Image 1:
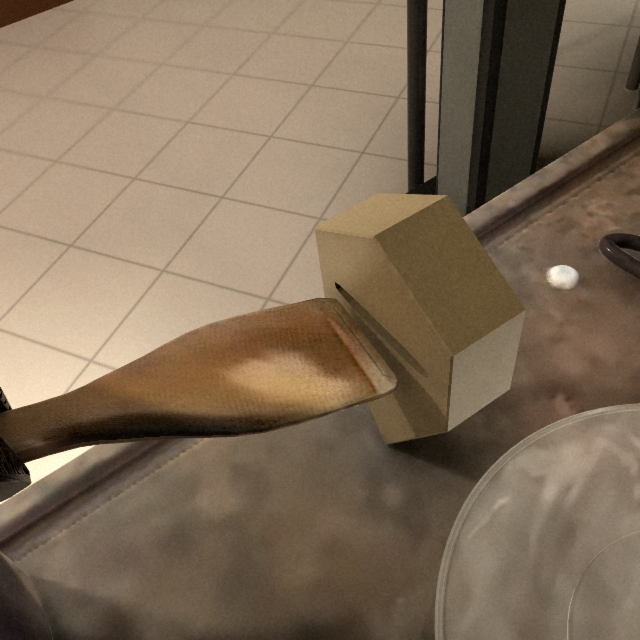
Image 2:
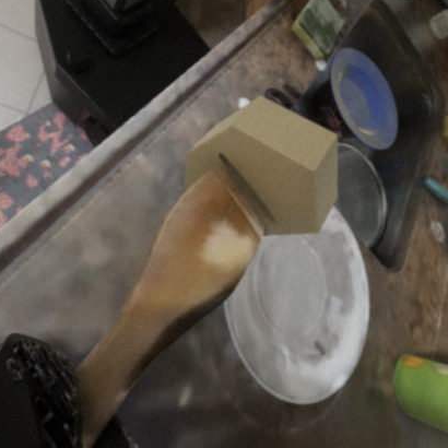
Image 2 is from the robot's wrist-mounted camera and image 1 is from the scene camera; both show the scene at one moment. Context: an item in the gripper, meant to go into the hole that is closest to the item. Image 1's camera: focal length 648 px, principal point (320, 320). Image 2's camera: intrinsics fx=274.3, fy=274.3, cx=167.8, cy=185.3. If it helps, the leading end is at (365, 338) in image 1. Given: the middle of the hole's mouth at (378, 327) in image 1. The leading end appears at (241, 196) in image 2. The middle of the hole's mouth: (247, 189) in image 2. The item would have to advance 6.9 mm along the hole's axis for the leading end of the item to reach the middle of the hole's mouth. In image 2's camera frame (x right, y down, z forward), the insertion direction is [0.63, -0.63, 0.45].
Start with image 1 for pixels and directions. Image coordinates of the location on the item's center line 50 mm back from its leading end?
(256, 369)

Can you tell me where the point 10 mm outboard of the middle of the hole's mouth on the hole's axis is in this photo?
(359, 339)

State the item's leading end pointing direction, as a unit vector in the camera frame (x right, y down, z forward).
[0.88, -0.23, 0.42]

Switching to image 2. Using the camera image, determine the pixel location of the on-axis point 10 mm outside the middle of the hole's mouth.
(240, 198)

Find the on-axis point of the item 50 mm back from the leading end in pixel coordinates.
(208, 241)

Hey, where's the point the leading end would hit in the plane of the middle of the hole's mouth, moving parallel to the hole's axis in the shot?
(246, 190)

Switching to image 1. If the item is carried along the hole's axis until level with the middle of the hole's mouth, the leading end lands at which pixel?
(379, 330)

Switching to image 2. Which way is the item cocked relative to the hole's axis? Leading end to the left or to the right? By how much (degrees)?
Left, 1°

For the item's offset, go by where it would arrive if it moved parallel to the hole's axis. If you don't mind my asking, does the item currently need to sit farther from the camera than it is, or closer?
closer

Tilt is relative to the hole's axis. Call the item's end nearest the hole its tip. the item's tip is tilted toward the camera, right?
no

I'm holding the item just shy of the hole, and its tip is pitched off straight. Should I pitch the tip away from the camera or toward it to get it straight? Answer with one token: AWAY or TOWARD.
TOWARD

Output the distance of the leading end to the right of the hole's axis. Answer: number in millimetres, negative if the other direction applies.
0

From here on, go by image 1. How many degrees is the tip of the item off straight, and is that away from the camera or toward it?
9°, away from the camera

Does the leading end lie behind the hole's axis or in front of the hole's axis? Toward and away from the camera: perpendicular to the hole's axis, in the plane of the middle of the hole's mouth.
Behind
